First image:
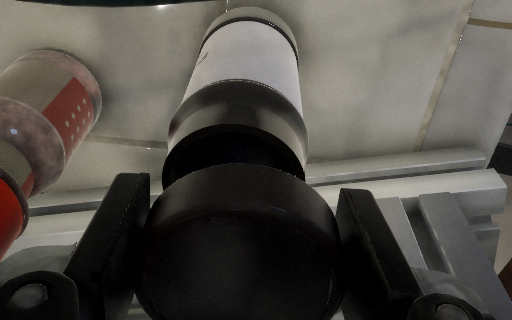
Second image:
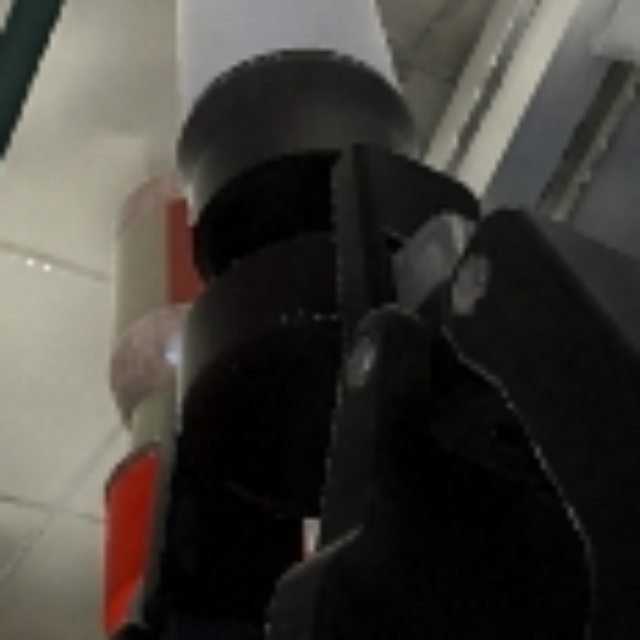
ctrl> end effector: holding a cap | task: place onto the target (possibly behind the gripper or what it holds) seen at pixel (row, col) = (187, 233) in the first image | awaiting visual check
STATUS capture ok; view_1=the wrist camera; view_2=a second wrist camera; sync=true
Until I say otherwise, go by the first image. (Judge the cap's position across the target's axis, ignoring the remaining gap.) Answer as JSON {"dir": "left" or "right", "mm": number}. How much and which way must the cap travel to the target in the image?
{"dir": "left", "mm": 3.3}
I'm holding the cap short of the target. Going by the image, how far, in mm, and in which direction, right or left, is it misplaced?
3.3 mm, right
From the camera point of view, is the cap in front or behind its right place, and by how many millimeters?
In front, 1.9 mm
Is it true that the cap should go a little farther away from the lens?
Yes
